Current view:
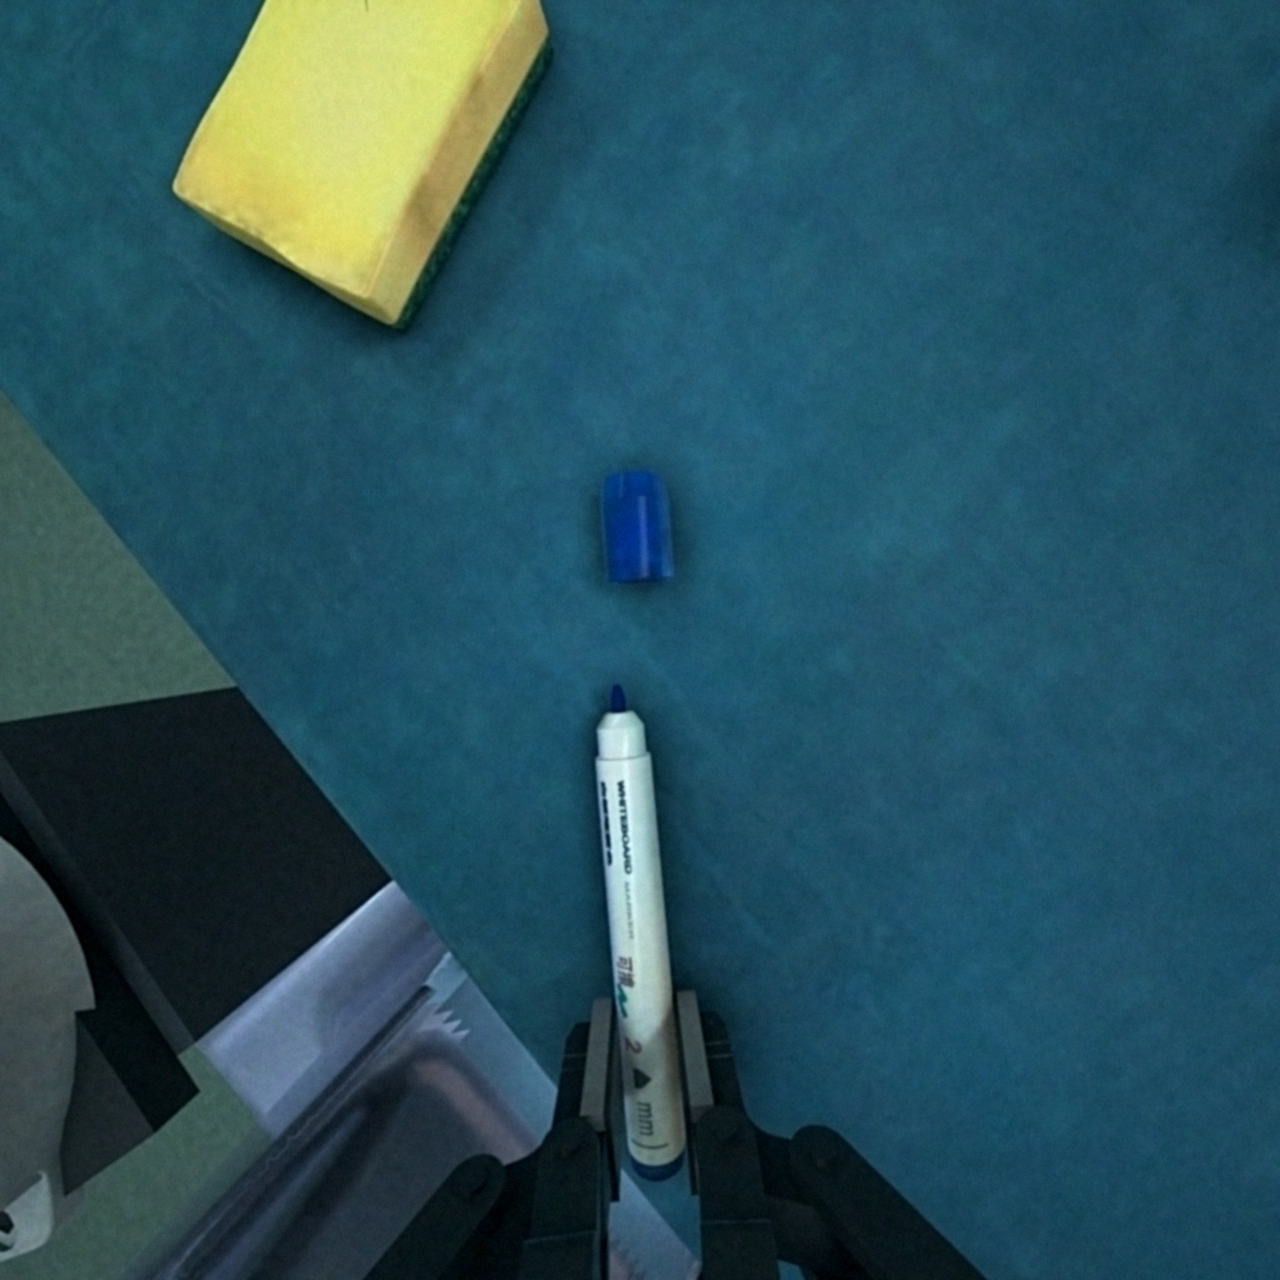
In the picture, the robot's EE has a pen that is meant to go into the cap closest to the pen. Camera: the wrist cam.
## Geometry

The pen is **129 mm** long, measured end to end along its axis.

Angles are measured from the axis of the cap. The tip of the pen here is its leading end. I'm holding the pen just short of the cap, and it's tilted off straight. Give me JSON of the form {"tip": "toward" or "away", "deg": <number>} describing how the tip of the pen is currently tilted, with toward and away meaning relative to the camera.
{"tip": "away", "deg": 6}
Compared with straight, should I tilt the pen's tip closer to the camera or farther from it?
Closer to the camera.
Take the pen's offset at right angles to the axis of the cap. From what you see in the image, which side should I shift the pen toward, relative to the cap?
The right
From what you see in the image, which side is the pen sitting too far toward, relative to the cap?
The left
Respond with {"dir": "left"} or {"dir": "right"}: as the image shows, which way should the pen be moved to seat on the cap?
{"dir": "right"}
